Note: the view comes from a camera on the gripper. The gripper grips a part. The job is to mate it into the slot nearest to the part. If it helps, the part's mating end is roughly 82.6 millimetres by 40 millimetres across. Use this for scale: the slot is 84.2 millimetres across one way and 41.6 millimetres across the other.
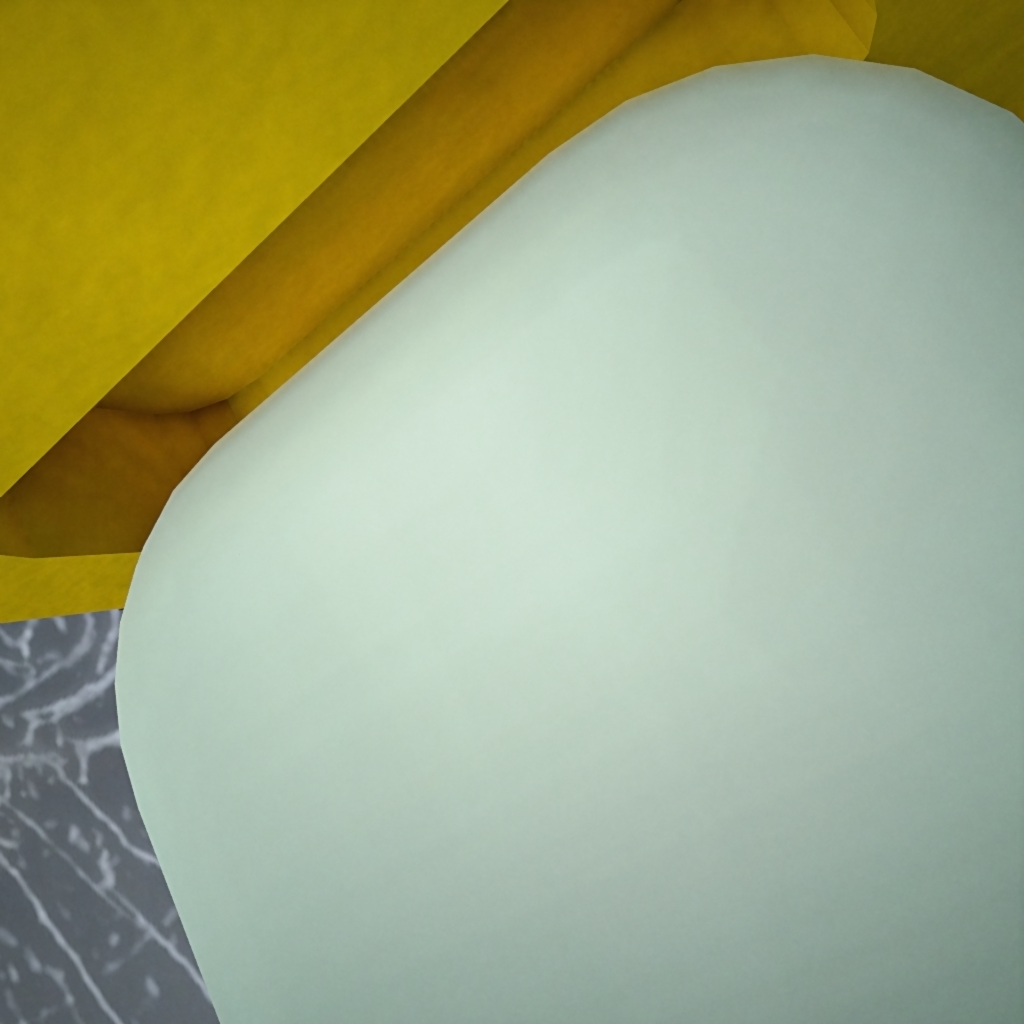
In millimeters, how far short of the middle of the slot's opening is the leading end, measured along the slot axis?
2 mm
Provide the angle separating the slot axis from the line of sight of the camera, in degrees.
63
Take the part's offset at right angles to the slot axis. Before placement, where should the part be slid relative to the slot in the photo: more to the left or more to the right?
It should be slid more to the left.
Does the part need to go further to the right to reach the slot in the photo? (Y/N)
N
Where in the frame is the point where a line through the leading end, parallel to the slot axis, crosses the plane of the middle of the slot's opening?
(451, 316)
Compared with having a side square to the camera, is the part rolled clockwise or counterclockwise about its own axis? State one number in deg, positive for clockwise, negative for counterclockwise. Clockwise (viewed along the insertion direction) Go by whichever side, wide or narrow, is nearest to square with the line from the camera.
-21
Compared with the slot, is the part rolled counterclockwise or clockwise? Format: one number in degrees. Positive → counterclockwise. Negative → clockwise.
0
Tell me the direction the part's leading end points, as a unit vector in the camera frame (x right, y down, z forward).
[-0.46, -0.85, 0.25]
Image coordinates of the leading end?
(463, 336)
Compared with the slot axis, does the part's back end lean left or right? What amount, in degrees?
1 degree left
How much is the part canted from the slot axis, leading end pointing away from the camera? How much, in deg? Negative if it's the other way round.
+1
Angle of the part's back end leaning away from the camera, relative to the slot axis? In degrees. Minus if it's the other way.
-1
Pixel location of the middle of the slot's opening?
(423, 307)
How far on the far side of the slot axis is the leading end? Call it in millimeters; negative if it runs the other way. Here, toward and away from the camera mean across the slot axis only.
+4
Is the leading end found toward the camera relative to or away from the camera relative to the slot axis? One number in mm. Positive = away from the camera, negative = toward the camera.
+4
